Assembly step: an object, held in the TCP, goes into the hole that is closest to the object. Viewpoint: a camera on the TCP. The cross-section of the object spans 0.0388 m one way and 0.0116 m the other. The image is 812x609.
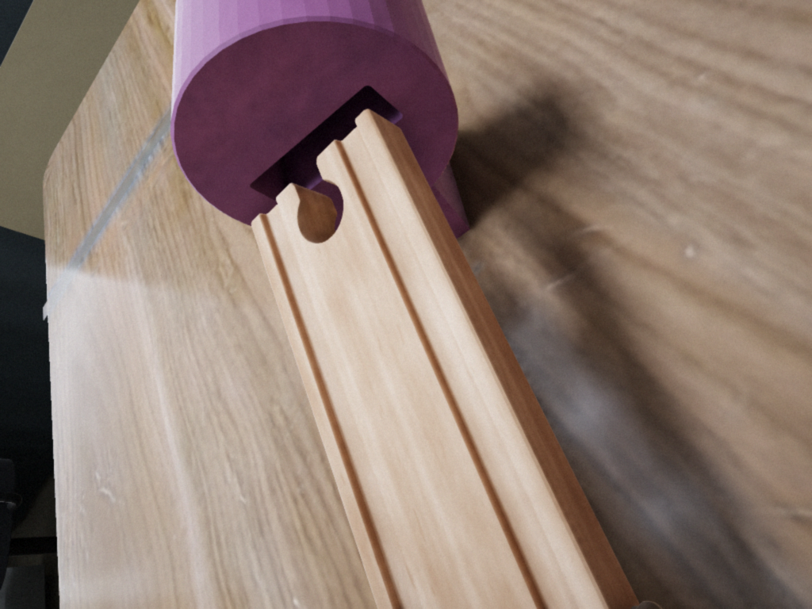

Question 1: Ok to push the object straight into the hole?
No. Swing the object's tail end 11.4 degrees left and 5.0 degrees closer to the camera, pivoting on its leading end. Move the object 0.1 cm right and 0.3 cm farther from the camera. Then push it straight in.
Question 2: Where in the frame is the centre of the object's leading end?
x=321, y=176
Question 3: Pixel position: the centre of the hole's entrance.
x=323, y=152
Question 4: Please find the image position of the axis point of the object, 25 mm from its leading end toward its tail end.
x=360, y=271
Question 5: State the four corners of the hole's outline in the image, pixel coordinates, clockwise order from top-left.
x=247, y=186, x=367, y=83, x=404, y=116, x=287, y=207
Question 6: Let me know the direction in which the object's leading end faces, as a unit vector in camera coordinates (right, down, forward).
[-0.37, -0.85, 0.36]
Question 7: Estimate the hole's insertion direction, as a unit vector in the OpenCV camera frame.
[-0.18, -0.86, 0.47]
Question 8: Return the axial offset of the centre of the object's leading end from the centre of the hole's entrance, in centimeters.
1.0
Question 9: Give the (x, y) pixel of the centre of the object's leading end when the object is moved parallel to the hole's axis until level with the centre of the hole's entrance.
x=317, y=142
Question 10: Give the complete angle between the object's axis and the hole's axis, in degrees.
12.4
